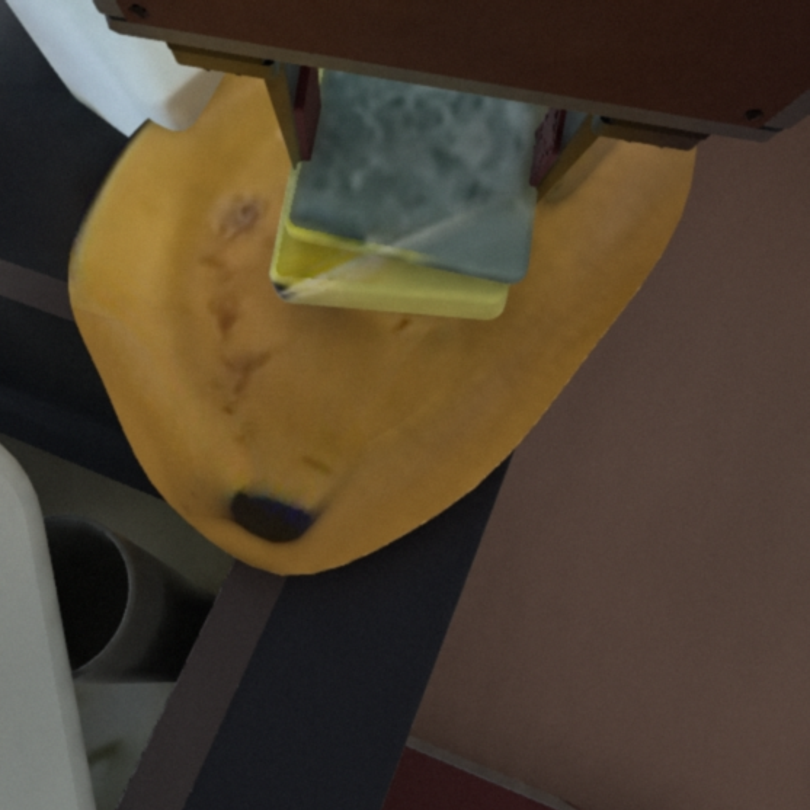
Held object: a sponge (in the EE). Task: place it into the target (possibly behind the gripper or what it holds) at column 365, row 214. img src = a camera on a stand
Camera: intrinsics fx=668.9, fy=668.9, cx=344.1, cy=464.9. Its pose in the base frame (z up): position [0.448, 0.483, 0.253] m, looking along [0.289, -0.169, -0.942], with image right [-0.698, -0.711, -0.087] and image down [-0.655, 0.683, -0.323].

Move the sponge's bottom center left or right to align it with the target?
left
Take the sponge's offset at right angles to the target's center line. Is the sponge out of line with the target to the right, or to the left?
right
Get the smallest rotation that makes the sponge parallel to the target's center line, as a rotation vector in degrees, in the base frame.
[6, 4, 0]
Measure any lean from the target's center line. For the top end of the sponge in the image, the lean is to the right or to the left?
left
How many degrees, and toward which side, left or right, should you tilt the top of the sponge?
2 degrees, right
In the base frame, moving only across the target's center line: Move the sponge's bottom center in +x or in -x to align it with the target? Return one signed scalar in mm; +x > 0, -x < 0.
3.9
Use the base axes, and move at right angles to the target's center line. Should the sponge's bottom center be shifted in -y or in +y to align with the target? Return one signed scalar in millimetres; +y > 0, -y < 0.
22.0
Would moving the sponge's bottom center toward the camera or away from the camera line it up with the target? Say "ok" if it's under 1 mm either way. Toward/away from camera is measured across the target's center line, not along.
toward
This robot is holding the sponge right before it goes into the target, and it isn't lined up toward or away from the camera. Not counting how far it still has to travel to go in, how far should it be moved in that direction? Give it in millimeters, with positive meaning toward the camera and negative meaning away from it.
+12.6 mm
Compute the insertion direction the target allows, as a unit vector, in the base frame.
[0.00, 0.00, -1.00]
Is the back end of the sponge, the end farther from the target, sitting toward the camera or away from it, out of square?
Toward the camera
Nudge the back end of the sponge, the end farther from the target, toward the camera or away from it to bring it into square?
Away from it
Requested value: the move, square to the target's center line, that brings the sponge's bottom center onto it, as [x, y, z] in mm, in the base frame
[3.9, 22.0, 0.0]
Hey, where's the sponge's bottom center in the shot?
(412, 165)
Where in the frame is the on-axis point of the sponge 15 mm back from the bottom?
(411, 138)
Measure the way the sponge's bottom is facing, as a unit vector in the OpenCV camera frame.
[0.12, 0.20, 0.97]
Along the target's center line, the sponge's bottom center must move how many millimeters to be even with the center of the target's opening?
10.1 mm
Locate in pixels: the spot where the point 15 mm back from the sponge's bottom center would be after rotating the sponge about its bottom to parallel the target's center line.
(412, 133)
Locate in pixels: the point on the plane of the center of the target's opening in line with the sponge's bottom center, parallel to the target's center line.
(412, 184)
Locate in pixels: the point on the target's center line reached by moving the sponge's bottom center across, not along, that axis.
(363, 195)
